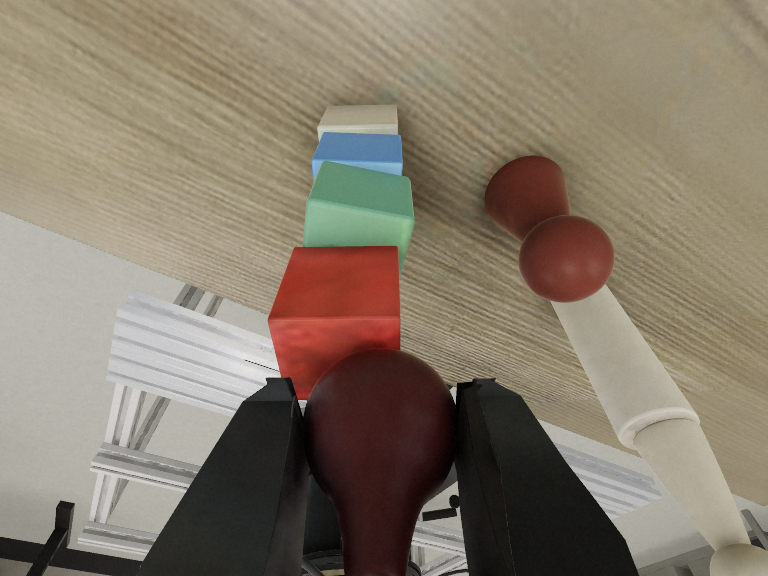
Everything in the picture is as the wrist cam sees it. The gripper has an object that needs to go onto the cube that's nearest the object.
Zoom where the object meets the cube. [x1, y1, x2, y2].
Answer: [150, 176, 550, 576]
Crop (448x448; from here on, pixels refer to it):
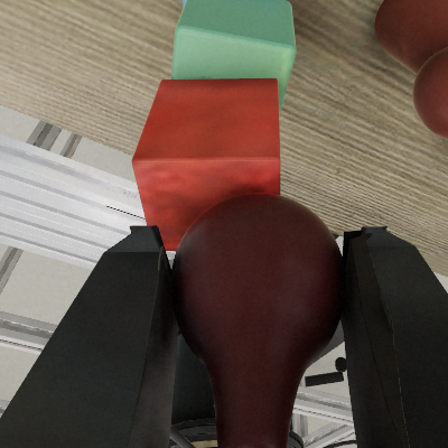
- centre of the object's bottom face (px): (259, 246)
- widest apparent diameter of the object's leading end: 141 px
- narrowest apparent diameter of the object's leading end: 108 px
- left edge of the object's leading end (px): (189, 240)
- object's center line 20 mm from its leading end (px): (256, 329)
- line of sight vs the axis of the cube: 50 degrees
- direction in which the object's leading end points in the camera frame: [0.02, -0.45, 0.89]
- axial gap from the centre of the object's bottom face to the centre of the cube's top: 5 mm
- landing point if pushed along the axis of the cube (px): (259, 228)
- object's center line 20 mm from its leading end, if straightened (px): (257, 343)
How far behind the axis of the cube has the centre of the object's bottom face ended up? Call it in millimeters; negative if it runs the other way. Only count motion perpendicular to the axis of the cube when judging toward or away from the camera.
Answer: 5
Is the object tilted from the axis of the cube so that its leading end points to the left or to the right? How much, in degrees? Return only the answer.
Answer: 1 degree right
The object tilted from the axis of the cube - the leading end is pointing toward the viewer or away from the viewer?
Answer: away
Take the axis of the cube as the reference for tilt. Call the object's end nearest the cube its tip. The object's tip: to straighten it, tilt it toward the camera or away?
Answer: Toward, by 12°.
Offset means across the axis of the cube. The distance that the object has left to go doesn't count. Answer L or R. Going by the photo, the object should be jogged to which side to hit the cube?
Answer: L
